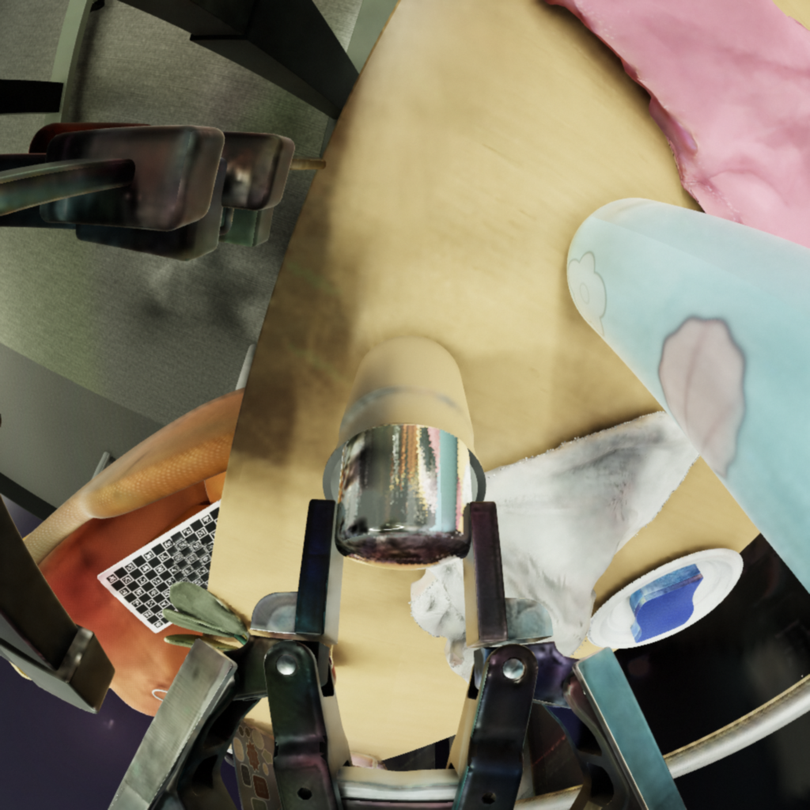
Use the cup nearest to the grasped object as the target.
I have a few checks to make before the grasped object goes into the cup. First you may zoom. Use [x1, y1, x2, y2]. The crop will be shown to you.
[180, 150, 660, 630]
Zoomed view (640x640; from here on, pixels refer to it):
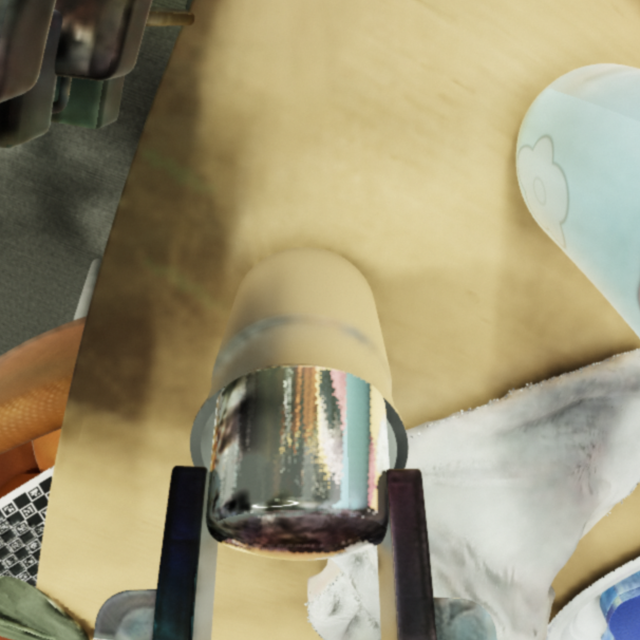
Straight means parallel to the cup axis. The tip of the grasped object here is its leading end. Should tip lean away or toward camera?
away
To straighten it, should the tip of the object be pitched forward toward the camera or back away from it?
The tip should be pitched back away from the camera.
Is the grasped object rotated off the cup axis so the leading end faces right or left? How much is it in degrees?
1 degree left
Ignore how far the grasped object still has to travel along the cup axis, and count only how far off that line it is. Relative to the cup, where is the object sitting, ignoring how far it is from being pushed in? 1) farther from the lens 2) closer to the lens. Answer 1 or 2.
2
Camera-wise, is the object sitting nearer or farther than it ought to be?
nearer
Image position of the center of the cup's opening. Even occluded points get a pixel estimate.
x=298, y=456
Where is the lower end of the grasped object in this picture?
x=300, y=408
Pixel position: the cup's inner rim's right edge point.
x=396, y=459
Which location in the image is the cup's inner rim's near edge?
x=302, y=376
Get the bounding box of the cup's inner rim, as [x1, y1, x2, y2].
[201, 376, 396, 518]
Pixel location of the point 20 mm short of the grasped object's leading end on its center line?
x=298, y=492
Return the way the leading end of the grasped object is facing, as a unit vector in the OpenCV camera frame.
[0.03, -0.81, 0.59]
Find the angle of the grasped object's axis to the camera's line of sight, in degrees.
61
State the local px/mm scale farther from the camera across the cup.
2.7
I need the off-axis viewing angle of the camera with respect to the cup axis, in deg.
44
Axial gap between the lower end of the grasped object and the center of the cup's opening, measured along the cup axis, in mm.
9.4 mm
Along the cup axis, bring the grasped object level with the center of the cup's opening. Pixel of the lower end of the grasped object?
x=302, y=383
